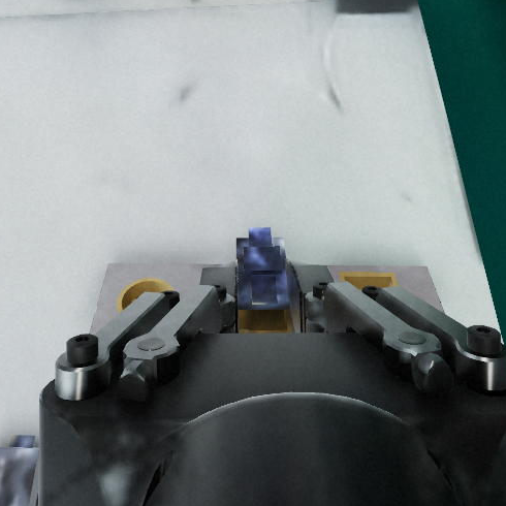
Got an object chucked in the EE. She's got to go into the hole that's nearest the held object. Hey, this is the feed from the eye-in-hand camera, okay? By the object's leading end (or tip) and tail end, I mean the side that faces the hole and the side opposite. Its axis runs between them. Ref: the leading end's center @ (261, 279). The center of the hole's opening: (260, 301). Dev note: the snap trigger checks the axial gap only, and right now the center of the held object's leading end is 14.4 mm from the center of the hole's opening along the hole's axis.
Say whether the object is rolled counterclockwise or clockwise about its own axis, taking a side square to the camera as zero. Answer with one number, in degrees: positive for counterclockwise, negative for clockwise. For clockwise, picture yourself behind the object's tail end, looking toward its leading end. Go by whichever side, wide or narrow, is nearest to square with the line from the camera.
6

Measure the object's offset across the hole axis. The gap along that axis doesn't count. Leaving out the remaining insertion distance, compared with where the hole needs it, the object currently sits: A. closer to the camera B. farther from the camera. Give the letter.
A

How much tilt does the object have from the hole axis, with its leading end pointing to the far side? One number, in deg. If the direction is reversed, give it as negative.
6

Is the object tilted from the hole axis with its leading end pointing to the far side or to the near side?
Far side

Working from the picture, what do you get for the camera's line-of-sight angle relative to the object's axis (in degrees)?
37°

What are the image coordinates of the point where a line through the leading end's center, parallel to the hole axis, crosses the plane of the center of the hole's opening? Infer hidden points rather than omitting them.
(260, 306)

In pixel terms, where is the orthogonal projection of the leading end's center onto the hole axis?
(261, 274)
